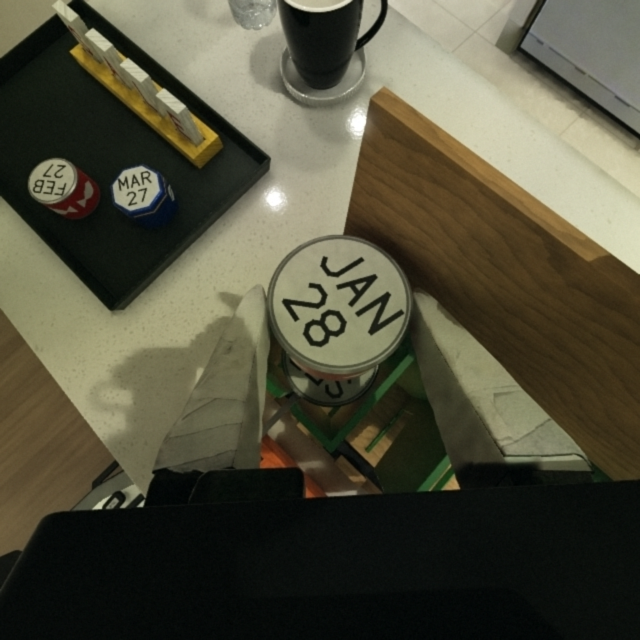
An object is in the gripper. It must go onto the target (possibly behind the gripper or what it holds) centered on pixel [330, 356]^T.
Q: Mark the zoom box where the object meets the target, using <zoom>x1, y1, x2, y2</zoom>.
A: <zoom>220, 220, 460, 460</zoom>
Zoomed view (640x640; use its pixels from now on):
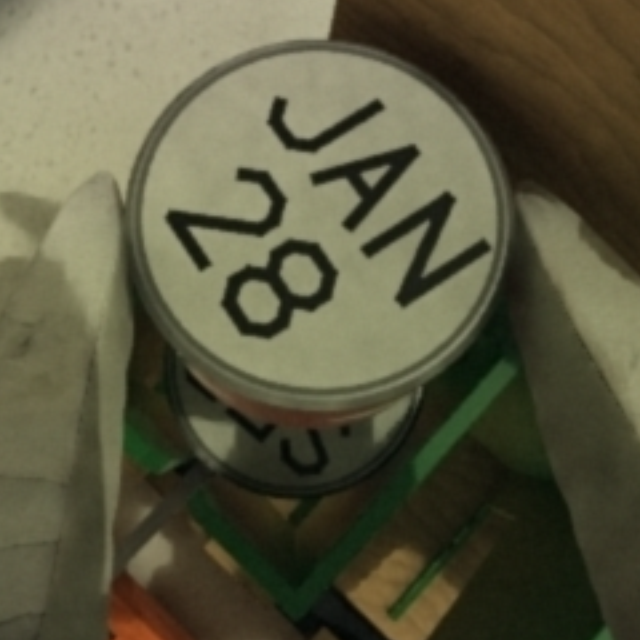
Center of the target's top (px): [293, 362]

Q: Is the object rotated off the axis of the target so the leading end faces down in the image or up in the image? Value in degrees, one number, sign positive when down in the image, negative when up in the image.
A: 5
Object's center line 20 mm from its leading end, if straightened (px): [311, 255]
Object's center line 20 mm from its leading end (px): [314, 244]

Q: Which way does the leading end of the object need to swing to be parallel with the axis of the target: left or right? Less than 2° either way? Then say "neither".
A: neither
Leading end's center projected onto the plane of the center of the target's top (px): [307, 293]
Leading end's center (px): [309, 276]
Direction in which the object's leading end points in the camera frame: [0.01, 0.26, 0.97]

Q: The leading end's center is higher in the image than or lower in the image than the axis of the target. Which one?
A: Higher

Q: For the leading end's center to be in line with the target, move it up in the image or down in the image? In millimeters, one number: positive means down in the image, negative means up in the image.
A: 14
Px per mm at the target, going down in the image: 5.0

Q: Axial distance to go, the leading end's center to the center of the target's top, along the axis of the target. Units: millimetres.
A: Can't tell exactly from nearly end-on: probably 14 to 31 mm. A side view would settle it.
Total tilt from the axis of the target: 5°
